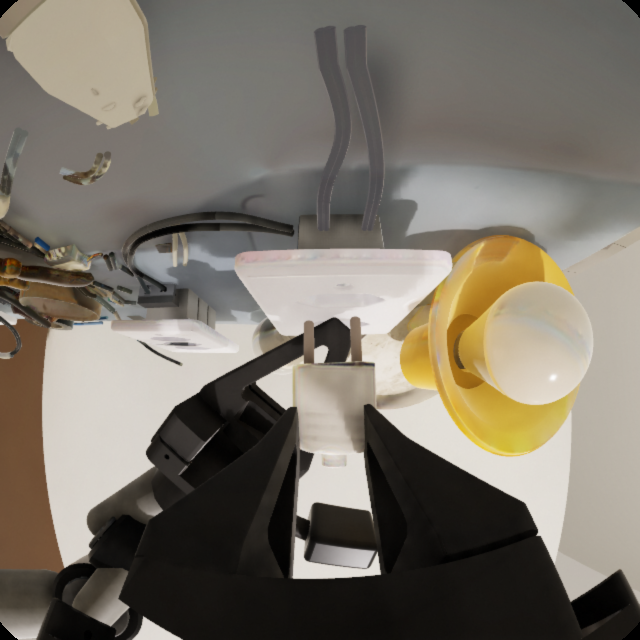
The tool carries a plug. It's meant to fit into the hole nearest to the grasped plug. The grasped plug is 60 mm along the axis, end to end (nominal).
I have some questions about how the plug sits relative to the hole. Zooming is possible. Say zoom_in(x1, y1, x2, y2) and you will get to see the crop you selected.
zoom_in(210, 220, 470, 480)
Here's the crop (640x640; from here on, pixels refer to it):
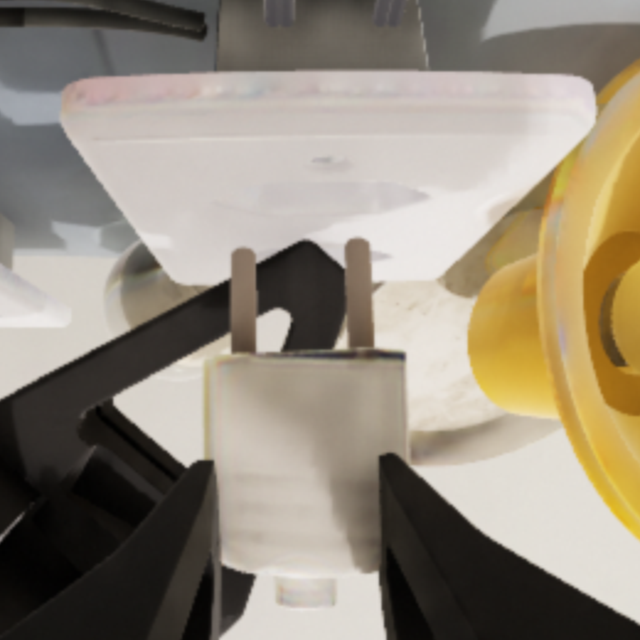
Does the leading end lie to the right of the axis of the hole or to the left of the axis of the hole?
Left
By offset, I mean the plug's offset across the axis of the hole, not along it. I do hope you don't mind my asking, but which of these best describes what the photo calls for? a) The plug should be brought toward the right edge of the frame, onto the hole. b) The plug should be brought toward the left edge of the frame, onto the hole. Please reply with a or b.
a
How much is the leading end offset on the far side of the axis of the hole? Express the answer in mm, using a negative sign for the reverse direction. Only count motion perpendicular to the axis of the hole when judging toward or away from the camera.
-3
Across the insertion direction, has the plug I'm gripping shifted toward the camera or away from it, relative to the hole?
It has shifted toward the camera.
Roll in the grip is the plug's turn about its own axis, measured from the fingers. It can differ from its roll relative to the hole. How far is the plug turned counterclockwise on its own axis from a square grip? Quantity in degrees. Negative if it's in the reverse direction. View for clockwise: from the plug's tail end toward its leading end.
15.6
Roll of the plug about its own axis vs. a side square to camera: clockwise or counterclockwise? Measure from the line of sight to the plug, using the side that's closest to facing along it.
Counterclockwise
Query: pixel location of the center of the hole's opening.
(323, 200)
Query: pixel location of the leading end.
(299, 243)
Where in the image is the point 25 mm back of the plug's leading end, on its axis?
(302, 392)
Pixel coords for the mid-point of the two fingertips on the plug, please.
(296, 487)
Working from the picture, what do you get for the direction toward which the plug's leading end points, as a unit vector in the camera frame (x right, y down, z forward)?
[-0.01, -0.97, 0.24]
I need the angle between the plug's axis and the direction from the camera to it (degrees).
75.9
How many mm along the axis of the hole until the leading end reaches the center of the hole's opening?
8 mm
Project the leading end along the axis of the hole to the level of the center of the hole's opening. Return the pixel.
(297, 195)
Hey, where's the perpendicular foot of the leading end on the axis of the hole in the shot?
(325, 246)
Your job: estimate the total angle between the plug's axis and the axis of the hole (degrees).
0.5
